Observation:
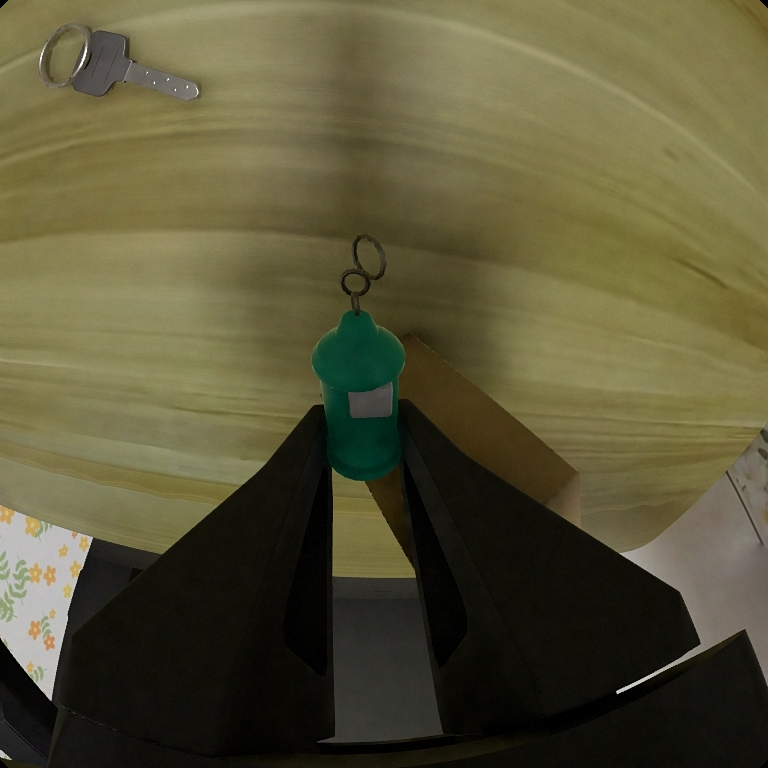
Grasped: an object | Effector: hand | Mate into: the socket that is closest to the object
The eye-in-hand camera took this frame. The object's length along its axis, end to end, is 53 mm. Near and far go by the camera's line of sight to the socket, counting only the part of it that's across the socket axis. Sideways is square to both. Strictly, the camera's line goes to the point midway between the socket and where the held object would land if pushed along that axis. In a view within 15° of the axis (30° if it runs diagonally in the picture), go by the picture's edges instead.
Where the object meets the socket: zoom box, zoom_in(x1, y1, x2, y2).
zoom_in(150, 170, 610, 630)
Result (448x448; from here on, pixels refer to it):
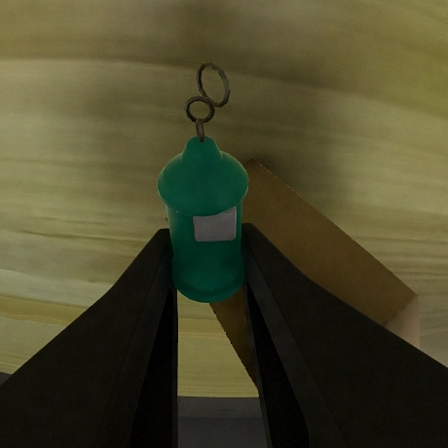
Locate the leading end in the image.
[208, 272]
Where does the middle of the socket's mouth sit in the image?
[279, 301]
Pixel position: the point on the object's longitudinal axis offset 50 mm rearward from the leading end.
[198, 89]
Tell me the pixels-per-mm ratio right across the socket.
3.4
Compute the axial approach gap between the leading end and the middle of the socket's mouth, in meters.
0.0218 m
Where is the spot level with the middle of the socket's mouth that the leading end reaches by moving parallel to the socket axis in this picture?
[242, 312]
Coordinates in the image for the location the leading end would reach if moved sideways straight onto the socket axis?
[250, 258]
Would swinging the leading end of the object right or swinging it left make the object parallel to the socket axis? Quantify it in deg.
right, 21.2 degrees
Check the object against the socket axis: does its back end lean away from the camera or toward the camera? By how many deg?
toward, 15.1 degrees
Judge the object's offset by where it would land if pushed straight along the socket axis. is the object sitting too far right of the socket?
no
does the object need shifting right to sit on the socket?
yes
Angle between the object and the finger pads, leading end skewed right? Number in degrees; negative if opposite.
-0.5
